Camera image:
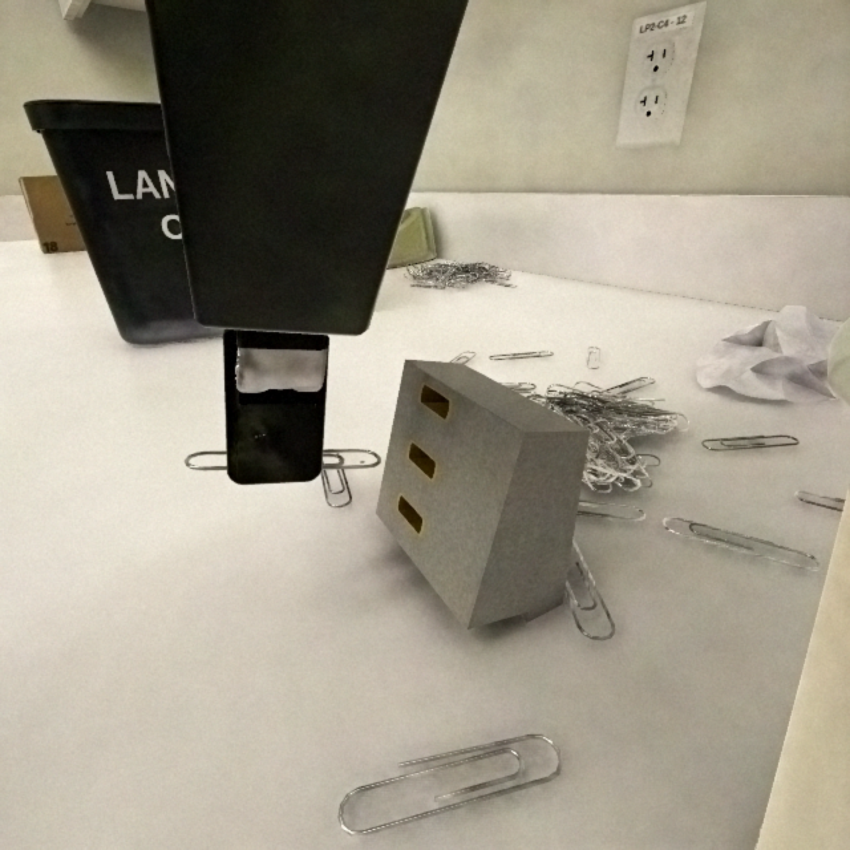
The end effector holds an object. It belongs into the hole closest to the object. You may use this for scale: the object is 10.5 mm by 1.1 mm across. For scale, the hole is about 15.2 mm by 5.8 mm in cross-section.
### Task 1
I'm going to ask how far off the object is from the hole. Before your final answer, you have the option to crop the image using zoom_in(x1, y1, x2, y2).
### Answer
zoom_in(310, 350, 530, 570)
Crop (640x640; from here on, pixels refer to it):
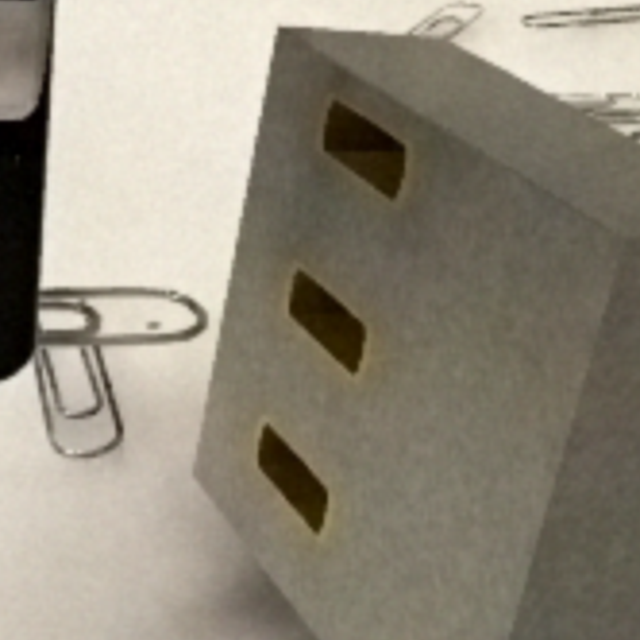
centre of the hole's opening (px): (325, 319)
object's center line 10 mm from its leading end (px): (103, 316)
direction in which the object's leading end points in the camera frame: [0.94, 0.00, 0.35]
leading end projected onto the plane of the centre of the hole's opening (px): (348, 306)
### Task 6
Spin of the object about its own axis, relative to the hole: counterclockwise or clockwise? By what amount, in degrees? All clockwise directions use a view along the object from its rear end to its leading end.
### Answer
clockwise, 1°
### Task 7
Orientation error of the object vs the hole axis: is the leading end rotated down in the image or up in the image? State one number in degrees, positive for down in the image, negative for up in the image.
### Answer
+2
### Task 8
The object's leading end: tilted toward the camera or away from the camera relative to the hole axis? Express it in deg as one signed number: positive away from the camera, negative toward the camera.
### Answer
-12
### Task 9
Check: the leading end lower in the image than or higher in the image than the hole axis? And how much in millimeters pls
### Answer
higher, 1 mm
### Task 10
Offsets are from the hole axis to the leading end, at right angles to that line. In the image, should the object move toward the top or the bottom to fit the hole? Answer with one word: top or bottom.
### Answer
bottom
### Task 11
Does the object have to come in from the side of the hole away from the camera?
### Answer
No
